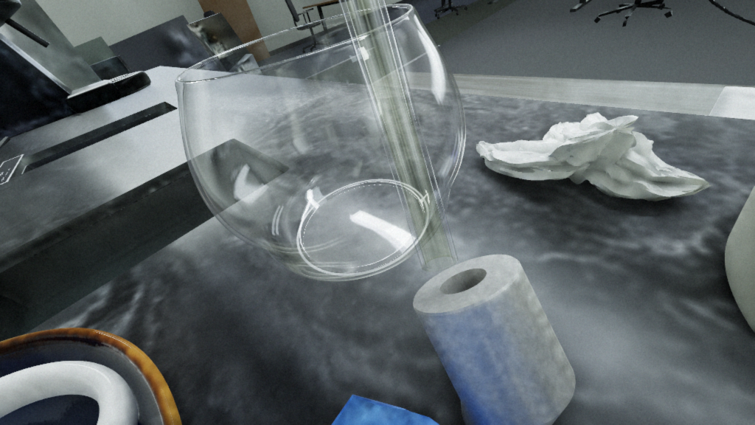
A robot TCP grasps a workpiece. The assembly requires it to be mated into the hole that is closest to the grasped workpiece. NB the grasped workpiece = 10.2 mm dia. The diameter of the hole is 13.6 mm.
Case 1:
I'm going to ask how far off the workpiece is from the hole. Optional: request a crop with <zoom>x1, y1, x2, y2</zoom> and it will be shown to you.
<zoom>320, 160, 540, 380</zoom>
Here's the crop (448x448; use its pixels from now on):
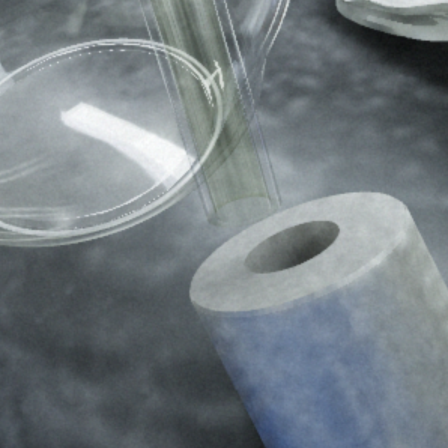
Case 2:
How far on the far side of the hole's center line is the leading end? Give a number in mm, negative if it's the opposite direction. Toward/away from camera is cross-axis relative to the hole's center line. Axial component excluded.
-1.0
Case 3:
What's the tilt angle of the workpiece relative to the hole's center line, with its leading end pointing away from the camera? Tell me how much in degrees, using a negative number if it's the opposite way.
8
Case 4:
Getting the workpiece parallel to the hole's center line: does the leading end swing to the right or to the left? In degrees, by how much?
right, 10°
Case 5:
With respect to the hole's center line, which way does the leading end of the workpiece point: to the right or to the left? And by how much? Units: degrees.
left, 10°
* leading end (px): (243, 210)
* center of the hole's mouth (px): (290, 245)
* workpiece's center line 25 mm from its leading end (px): (190, 32)
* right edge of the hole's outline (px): (337, 224)
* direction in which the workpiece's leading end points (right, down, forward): [0.31, 0.94, 0.17]
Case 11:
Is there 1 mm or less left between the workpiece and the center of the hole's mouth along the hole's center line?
no
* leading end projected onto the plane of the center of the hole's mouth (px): (268, 258)
